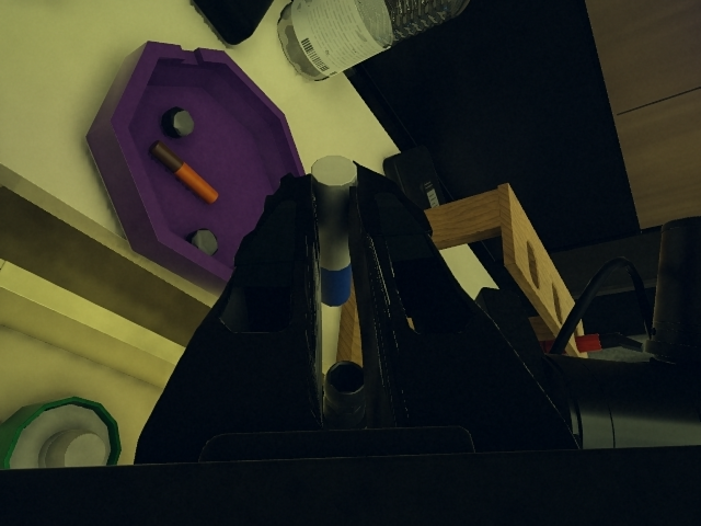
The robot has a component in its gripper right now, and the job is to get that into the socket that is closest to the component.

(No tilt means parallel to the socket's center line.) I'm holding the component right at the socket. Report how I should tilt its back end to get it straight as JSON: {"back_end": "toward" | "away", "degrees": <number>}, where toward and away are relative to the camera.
{"back_end": "away", "degrees": 11.1}
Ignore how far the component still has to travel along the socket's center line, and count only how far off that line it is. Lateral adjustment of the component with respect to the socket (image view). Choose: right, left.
Right
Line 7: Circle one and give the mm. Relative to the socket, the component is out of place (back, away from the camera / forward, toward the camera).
Back, away from the camera, 2 mm
